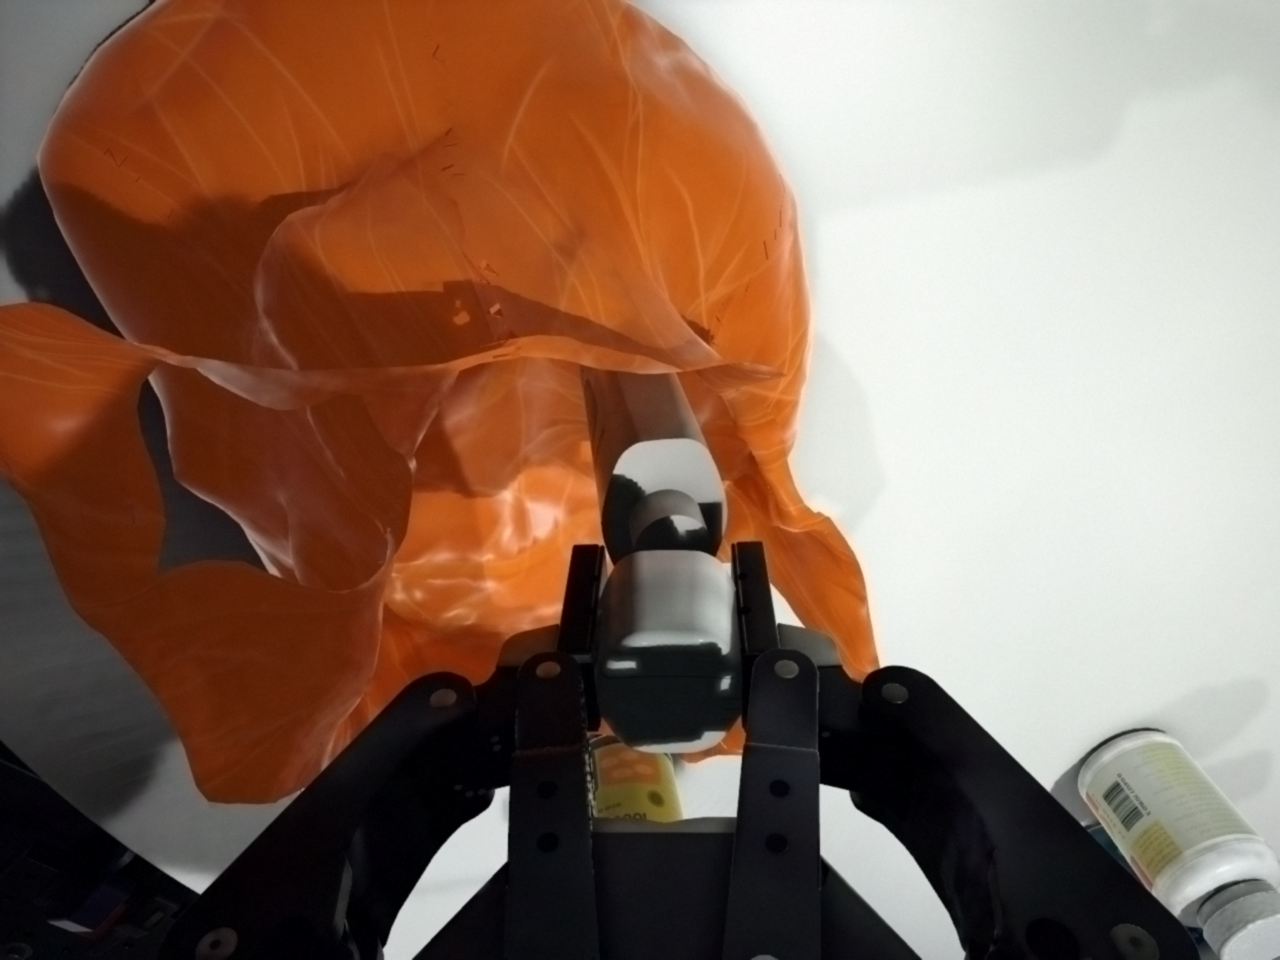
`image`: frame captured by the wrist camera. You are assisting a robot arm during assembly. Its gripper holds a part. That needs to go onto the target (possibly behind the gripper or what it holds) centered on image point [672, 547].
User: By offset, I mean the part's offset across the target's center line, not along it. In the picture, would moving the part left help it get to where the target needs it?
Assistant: No
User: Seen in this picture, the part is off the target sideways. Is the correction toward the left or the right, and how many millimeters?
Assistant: Toward the right, 4.6 mm
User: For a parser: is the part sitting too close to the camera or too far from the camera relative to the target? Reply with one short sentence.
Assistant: It is too far from the camera.
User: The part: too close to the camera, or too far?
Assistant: Too far
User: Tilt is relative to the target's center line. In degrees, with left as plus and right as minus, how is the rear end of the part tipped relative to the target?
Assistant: +11°
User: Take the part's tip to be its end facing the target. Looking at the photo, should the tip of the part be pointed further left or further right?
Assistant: It should be pointed further left.
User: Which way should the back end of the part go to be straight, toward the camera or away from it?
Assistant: Toward the camera, by 12°.
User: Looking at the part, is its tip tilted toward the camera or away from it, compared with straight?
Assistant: toward
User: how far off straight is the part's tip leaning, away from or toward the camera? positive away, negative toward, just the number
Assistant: -12°
